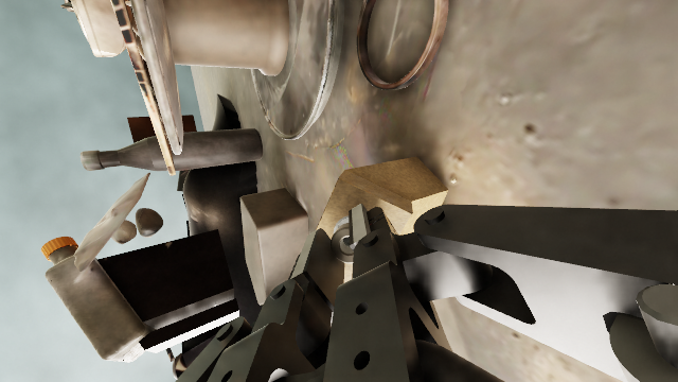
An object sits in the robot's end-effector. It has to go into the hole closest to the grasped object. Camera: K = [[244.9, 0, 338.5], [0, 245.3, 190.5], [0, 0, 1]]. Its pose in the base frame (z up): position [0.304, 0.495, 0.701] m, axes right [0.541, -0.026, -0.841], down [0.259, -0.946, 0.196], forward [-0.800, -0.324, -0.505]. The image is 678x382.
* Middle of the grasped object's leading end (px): (351, 239)
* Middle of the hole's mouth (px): (355, 236)
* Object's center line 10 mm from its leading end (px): (348, 245)
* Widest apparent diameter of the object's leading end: 35 px
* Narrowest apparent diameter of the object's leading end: 33 px
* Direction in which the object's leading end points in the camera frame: [0.16, -0.09, 0.98]
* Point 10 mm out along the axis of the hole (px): (352, 246)
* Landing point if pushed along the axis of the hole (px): (352, 234)

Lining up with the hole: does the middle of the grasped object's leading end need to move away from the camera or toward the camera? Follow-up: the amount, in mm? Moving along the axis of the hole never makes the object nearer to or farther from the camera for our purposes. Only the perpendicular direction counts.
0 mm

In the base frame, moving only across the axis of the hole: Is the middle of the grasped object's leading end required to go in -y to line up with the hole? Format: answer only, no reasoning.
Yes

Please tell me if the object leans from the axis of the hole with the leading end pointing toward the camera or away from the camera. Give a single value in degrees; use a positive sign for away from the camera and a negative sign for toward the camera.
14

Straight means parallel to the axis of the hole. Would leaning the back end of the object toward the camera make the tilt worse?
Yes

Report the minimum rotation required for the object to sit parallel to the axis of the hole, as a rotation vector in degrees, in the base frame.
[10, -4, -10]

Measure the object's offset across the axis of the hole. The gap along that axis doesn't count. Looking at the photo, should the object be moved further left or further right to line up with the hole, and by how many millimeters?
Further right, 2 mm
